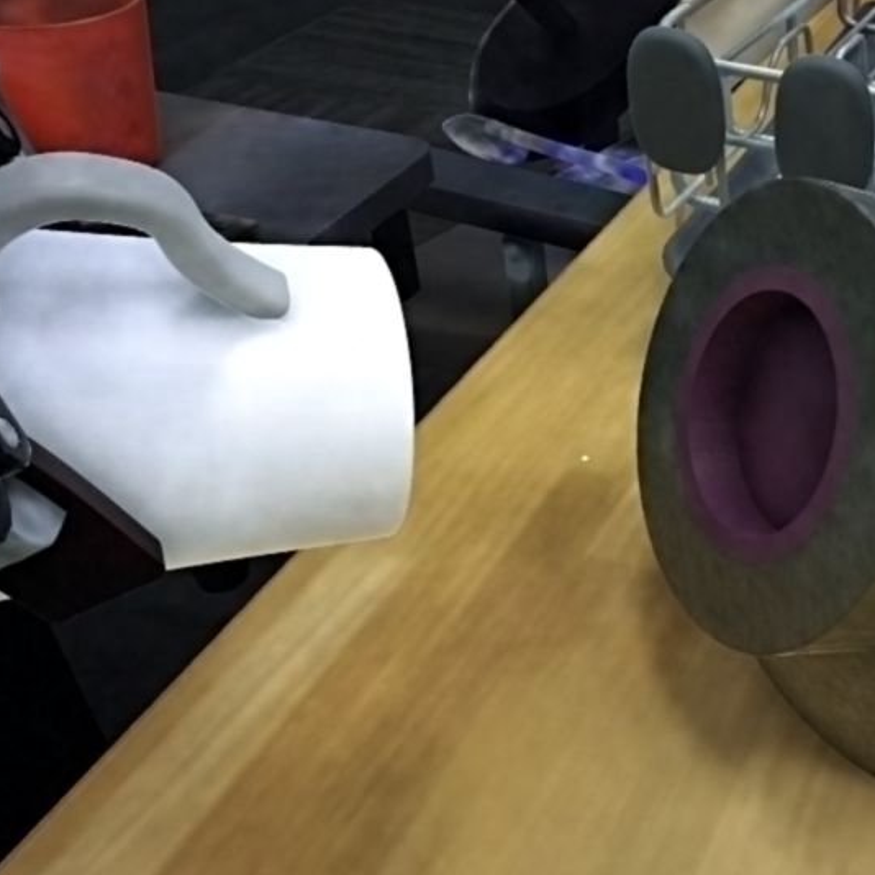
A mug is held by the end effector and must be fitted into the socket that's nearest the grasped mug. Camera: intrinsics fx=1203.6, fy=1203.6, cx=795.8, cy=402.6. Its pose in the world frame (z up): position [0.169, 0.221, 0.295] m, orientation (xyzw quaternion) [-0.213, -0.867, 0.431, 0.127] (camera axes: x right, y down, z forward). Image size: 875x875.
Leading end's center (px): (379,392)
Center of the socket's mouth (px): (757,412)
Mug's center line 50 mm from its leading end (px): (119,408)
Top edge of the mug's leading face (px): (370,247)
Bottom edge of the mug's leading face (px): (387,535)
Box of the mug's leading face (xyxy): [348, 247, 415, 536]
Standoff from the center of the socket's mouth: 96.9 mm
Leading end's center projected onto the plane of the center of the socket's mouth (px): (738,426)
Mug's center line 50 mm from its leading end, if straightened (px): (122,368)
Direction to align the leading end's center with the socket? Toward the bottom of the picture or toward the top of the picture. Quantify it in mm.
Up, 4.1 mm
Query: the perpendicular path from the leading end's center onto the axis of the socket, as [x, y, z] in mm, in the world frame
[-3.1, 4.9, 6.9]
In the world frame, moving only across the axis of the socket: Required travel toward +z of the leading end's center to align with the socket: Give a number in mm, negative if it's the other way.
6.9
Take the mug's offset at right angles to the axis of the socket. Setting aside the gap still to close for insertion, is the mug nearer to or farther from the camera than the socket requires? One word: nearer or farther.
farther
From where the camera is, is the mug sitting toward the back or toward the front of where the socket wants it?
back
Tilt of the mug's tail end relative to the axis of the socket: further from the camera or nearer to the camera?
Further
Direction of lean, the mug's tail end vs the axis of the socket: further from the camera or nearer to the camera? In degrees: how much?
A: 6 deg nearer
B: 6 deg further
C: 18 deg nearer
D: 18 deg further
B
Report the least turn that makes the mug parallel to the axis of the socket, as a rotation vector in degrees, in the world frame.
[0, -11, 1]
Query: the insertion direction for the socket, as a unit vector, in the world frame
[-0.91, 0.00, -0.41]
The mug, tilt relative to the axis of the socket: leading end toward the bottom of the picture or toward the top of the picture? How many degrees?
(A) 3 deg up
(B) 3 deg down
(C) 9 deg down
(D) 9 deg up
D
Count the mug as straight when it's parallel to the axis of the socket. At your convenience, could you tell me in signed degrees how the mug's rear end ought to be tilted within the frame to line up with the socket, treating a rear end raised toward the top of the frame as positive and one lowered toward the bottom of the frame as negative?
+9°
